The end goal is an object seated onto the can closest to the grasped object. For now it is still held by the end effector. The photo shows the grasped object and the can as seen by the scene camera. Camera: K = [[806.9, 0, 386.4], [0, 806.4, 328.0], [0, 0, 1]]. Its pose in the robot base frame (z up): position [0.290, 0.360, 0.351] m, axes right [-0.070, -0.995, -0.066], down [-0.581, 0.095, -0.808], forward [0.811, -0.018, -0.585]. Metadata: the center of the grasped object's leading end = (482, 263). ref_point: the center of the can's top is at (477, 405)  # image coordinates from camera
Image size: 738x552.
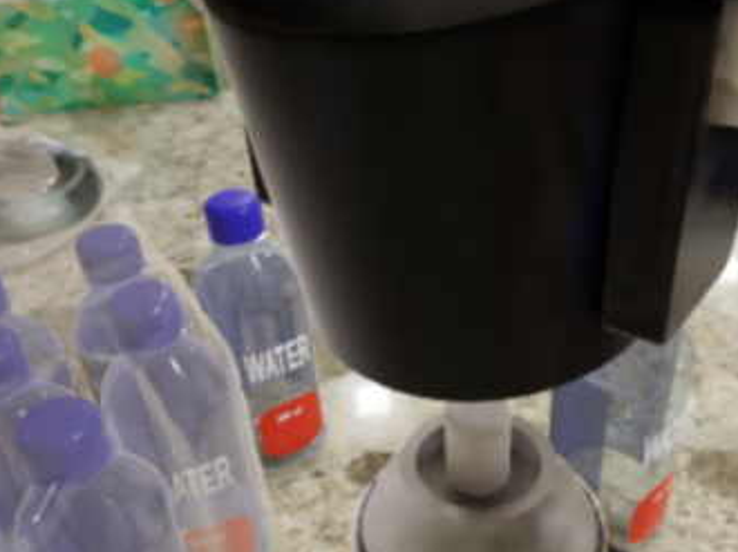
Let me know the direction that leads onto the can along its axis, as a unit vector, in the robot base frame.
[0.00, 0.00, -1.00]

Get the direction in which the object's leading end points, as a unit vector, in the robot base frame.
[0.15, -0.13, -0.98]

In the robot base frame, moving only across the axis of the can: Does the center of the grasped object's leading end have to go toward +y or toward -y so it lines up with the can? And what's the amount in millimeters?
-y, 1.0 mm

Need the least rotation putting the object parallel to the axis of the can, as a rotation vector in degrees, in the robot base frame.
[7, 9, 0]

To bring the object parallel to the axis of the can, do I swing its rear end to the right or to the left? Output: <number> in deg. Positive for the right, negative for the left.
5.9

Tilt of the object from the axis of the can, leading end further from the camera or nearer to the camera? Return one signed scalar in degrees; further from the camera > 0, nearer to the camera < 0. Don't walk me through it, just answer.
9.9

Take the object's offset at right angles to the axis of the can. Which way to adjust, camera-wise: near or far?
Far.
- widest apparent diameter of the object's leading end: 364 px
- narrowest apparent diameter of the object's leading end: 241 px
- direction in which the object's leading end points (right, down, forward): [0.18, 0.69, 0.70]
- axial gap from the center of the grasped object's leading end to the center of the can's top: 36.2 mm
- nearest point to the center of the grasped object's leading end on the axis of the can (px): (477, 228)
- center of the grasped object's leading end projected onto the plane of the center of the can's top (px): (481, 445)
